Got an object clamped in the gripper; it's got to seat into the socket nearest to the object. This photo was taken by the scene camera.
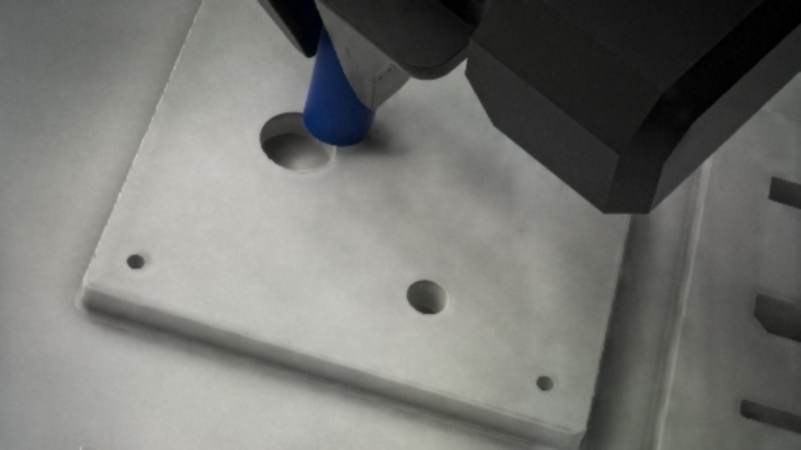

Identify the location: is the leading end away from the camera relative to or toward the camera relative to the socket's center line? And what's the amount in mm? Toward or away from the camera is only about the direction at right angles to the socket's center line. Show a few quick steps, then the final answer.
Leading end at (337,121), socket at (298,141)
Gap along the axis ≈ 0.4 mm
Pushed straight in, it lands at (336,122)
Its miss has a component of 26.7 px away from the camera
Scale that way ≈ 3.3 px/mm
Offset = 26.7 / 3.3 = 8.1 mm
Answer: away, 8.1 mm
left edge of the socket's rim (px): (260,132)
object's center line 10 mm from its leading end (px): (344,91)
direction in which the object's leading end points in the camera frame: [-0.19, 0.62, 0.76]
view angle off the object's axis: 43 degrees
